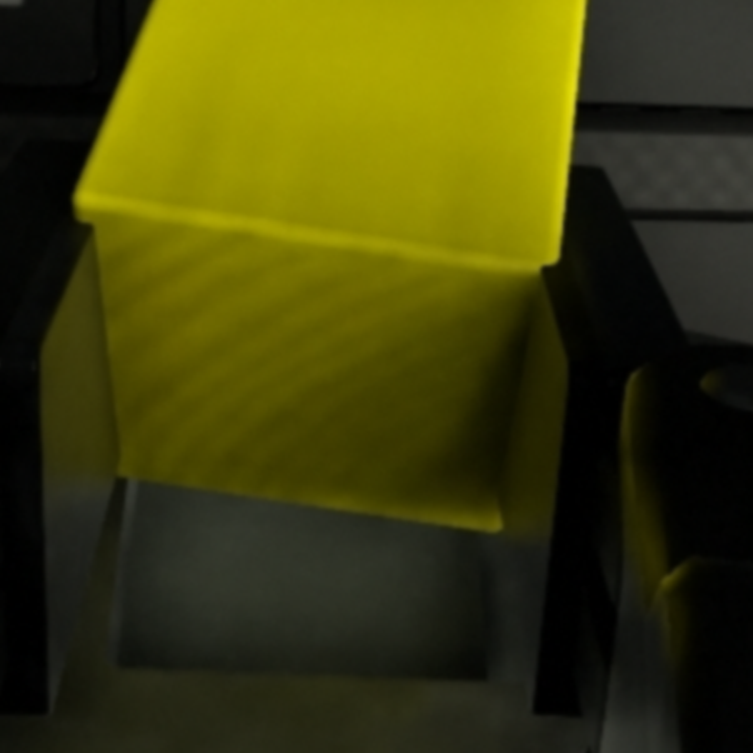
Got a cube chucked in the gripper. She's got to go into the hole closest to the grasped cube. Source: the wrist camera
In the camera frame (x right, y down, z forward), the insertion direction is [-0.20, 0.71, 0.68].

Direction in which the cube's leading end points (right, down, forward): [-0.13, 0.65, 0.75]
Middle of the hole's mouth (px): (331, 493)
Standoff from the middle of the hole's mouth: 3.5 mm
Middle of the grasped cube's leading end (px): (341, 349)
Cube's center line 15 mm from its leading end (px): (349, 218)
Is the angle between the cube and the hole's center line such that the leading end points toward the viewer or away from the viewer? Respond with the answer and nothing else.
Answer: Away
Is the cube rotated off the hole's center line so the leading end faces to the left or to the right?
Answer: Right
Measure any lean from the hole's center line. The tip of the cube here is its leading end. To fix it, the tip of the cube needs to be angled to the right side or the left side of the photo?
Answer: It needs to be angled to the left side.
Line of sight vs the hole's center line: 39°
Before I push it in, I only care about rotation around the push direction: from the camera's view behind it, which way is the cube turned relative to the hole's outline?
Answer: Clockwise
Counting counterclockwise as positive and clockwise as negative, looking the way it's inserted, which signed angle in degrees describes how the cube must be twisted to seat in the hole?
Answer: 9°
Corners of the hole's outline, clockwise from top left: (146, 327), (509, 357), (545, 683), (103, 667)
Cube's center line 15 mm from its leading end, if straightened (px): (365, 207)
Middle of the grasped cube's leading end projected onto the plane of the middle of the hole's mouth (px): (335, 379)
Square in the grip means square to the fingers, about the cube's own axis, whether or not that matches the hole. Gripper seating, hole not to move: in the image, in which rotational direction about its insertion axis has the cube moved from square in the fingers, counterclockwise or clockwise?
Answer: Clockwise
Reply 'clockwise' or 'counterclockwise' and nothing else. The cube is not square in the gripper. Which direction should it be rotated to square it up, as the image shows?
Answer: counterclockwise
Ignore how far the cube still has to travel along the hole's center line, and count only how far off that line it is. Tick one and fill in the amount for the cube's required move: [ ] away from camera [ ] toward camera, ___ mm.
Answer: Toward camera, 11.7 mm
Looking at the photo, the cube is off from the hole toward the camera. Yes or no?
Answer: No
